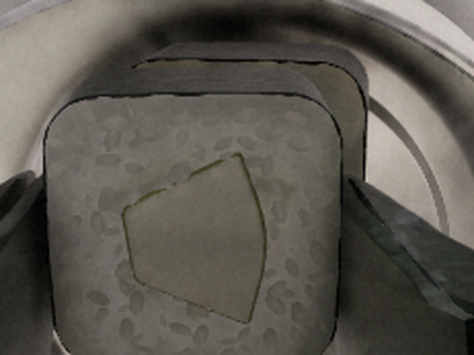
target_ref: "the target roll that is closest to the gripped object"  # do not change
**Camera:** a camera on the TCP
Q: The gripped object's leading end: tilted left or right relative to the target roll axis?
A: left

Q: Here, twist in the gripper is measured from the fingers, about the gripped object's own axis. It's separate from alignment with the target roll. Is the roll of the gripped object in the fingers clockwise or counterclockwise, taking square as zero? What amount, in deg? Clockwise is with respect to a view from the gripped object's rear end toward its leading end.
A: 0°

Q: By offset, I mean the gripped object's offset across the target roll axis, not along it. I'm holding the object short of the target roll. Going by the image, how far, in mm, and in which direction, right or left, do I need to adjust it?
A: 5.4 mm, right

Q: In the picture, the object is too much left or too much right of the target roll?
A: Too much left

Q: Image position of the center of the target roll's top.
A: (234, 185)

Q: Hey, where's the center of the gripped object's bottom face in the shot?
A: (195, 191)

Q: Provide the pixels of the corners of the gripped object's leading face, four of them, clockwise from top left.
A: (63, 67), (326, 63), (319, 308), (76, 308)

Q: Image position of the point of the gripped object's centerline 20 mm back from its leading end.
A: (193, 232)

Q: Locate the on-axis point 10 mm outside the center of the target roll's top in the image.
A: (224, 202)

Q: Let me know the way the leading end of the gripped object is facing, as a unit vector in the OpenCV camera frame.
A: [0.06, -0.29, 0.96]

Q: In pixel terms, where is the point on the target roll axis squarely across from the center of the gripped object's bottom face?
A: (228, 196)

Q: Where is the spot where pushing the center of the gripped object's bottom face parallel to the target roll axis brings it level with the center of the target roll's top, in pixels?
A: (202, 181)

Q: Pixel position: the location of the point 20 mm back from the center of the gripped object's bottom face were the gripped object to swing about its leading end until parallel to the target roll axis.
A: (168, 229)
